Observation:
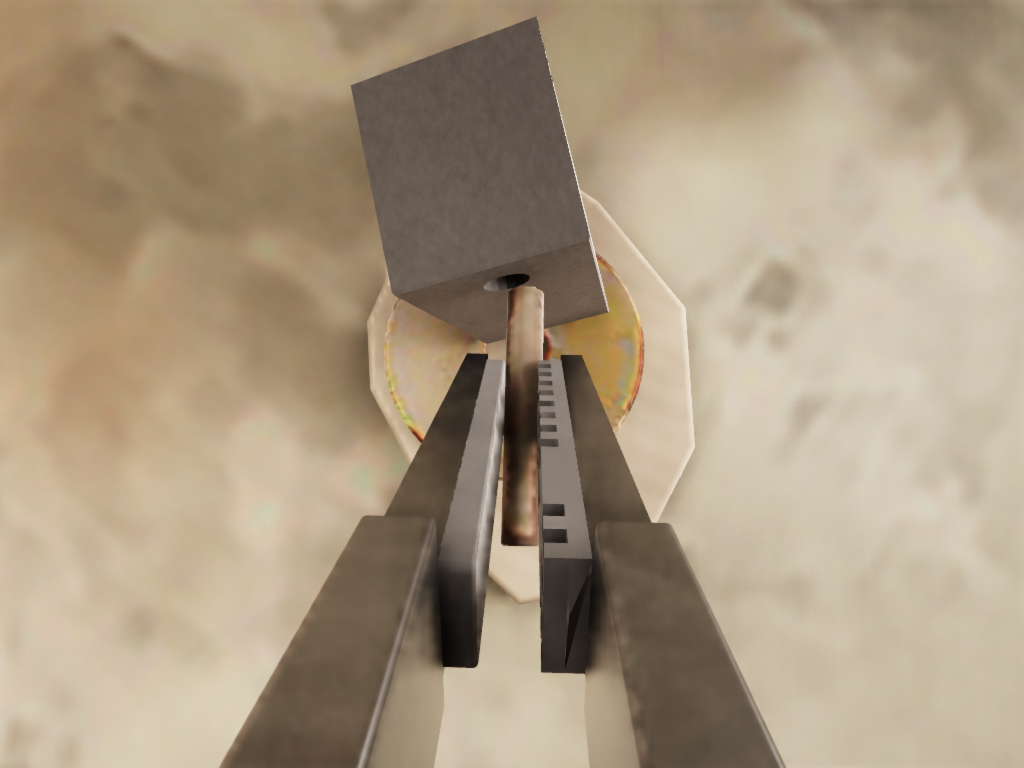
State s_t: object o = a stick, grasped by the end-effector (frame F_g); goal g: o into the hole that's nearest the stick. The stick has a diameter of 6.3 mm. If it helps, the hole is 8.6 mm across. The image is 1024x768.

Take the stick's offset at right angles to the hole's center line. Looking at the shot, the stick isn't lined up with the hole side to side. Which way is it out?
Right
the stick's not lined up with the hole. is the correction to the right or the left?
to the left
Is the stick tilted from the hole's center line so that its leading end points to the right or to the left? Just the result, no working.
right
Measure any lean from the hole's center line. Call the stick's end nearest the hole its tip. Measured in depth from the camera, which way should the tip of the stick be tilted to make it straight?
Toward the camera
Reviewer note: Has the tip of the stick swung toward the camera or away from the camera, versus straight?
The tip has swung 9° away from the camera.
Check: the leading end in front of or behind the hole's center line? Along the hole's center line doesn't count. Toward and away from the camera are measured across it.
in front
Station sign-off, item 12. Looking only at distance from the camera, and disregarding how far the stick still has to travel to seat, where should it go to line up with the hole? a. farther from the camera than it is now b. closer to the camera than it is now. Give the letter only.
a
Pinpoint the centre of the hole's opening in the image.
x=507, y=282
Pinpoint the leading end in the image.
x=525, y=292
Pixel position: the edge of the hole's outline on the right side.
x=530, y=277
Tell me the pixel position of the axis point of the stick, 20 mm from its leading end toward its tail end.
x=523, y=402
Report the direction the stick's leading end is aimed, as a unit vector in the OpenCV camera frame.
[0.02, -0.97, 0.25]
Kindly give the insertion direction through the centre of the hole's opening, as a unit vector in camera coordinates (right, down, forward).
[-0.21, -0.97, 0.12]
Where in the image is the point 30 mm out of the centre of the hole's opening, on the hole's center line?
x=543, y=443
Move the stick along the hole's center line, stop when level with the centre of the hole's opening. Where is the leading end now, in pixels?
x=521, y=274
